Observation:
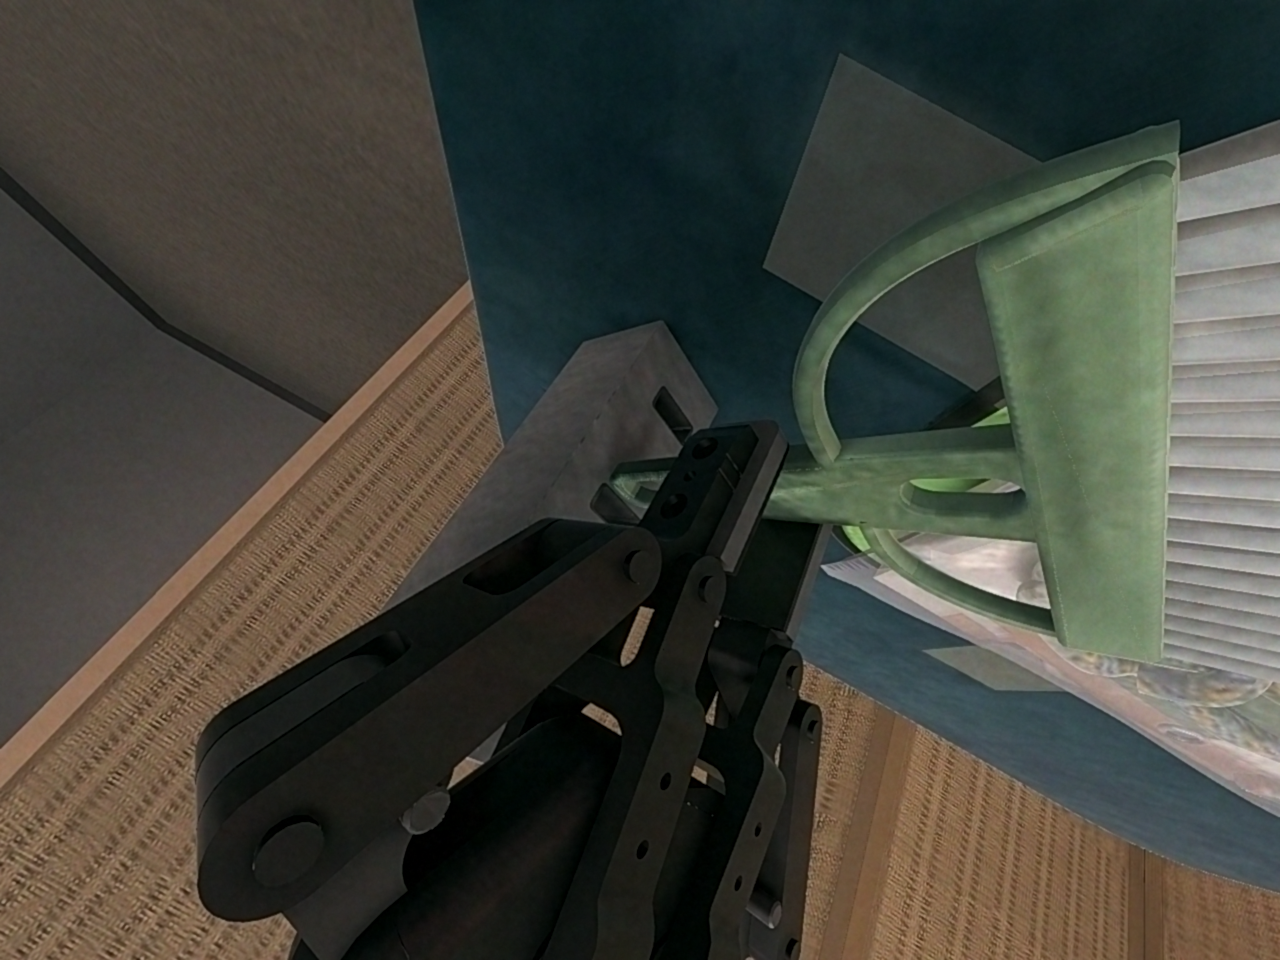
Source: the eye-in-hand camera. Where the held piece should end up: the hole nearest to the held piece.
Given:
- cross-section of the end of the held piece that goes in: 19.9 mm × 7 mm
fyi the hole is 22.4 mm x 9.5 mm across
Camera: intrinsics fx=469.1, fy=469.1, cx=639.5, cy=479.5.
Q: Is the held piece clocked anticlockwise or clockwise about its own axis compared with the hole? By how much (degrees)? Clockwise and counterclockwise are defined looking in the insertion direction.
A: 0°

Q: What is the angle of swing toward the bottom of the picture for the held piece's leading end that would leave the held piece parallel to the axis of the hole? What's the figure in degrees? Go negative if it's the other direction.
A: -1

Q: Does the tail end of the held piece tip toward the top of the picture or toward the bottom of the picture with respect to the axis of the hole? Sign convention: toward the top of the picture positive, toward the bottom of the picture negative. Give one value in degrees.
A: 1

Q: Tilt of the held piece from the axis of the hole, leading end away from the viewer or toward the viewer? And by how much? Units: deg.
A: 1° away

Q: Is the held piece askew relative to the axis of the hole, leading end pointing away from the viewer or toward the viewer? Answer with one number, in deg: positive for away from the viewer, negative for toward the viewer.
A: 1

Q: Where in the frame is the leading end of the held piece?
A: (618, 484)

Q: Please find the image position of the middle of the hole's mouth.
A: (617, 514)

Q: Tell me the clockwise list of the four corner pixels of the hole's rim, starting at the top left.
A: (605, 484), (640, 521), (628, 543), (591, 507)

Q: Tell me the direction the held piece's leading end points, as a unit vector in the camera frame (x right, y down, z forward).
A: [-0.70, -0.01, 0.71]

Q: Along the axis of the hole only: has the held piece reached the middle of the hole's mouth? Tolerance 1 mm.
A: yes

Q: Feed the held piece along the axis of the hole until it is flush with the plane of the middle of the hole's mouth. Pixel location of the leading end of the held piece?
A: (618, 484)
